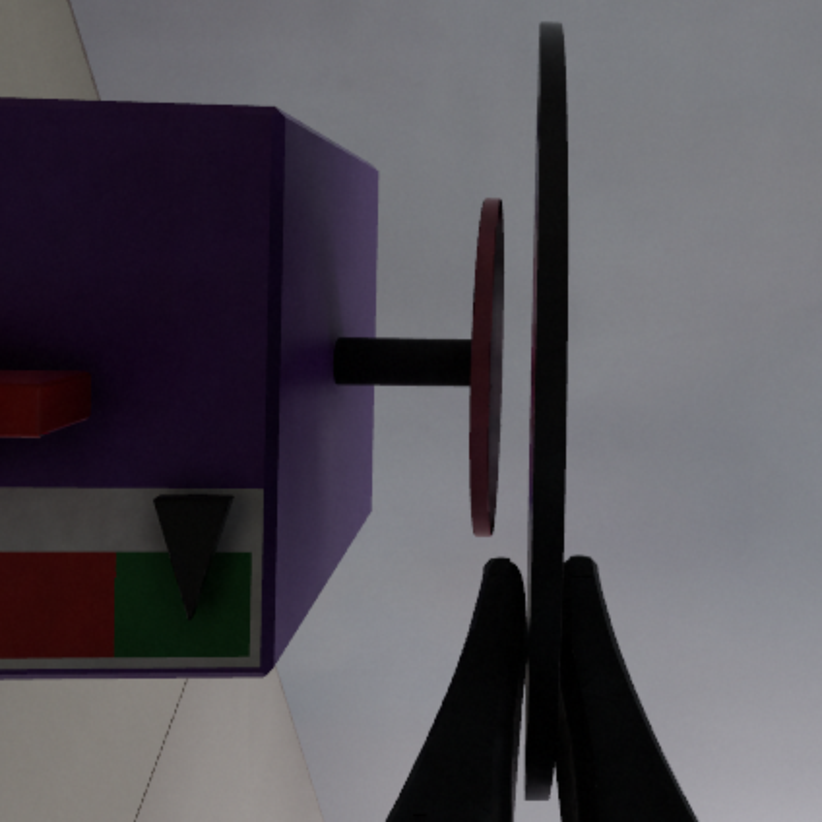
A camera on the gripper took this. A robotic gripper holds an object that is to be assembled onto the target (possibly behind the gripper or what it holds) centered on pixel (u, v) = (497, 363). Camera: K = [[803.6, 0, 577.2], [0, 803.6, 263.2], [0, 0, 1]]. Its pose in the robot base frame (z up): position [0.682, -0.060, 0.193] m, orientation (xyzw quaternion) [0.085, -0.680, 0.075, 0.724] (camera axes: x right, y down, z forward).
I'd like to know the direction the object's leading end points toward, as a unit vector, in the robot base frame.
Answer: [0.00, 0.00, -1.00]
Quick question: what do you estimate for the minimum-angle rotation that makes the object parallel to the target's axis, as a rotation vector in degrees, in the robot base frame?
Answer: [0, 0, 0]
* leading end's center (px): (531, 383)
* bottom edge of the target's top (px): (493, 535)
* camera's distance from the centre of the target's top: 20.8 cm
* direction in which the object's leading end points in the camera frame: [-1.00, -0.02, -0.06]
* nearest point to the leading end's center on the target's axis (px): (531, 363)
